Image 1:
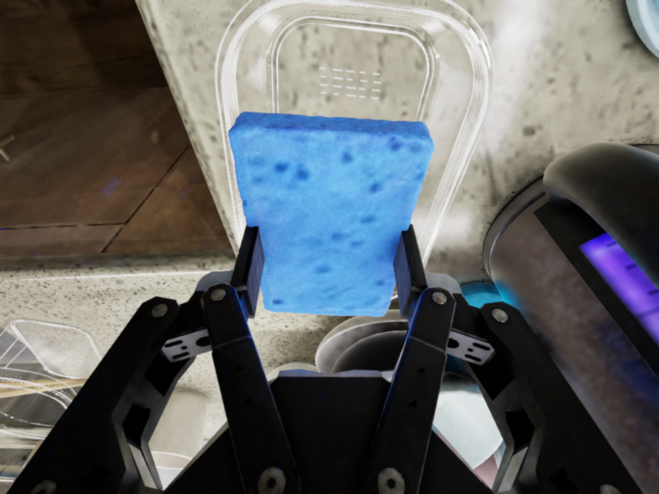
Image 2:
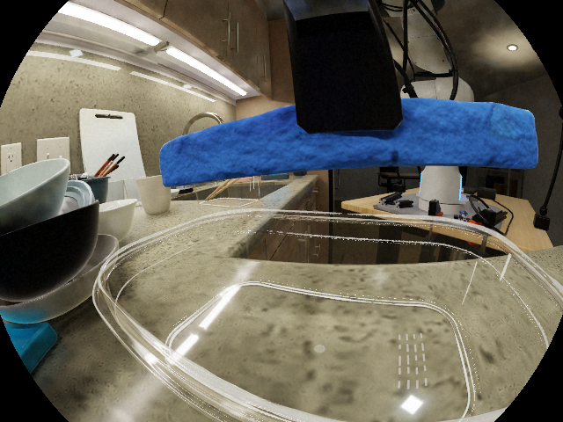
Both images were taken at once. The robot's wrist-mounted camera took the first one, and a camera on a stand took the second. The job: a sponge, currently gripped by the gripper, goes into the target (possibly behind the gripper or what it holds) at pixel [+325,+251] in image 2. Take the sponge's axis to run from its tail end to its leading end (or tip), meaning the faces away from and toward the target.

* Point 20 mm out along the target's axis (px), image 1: [340, 226]
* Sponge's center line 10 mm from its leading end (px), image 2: [345, 139]
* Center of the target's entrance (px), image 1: [340, 204]
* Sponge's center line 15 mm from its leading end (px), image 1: [327, 250]
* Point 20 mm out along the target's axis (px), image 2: [325, 199]
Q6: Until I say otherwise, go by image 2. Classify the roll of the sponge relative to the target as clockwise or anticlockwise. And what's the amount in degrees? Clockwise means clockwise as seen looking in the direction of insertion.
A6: Anticlockwise, 3.3°
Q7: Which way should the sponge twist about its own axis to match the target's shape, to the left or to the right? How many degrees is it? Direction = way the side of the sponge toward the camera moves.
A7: Left, 3.3°
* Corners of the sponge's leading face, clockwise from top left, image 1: [235, 109], [432, 118], [384, 299], [269, 293]
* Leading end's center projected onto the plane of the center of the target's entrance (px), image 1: [331, 193]
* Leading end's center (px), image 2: [347, 166]
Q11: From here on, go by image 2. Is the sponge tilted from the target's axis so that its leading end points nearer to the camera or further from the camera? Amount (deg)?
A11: Nearer, 0.8°
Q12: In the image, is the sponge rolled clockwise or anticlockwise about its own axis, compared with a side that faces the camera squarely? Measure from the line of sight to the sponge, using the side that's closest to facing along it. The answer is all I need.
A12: Clockwise
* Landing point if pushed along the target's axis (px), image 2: [346, 246]
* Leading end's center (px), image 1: [329, 228]
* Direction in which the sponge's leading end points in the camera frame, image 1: [0.04, -0.72, 0.70]
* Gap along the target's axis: 31 mm
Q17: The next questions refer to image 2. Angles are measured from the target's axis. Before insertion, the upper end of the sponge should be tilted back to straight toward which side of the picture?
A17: Right
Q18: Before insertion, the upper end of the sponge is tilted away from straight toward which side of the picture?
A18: Left
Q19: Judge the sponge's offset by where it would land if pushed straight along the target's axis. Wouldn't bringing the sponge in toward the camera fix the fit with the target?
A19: Yes
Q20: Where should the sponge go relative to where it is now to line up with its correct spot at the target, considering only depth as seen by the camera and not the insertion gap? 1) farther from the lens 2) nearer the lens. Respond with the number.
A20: 2
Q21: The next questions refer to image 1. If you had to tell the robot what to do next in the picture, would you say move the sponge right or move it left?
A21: I'd say move it right.
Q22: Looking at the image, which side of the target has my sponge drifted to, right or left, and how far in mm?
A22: Left, 6 mm
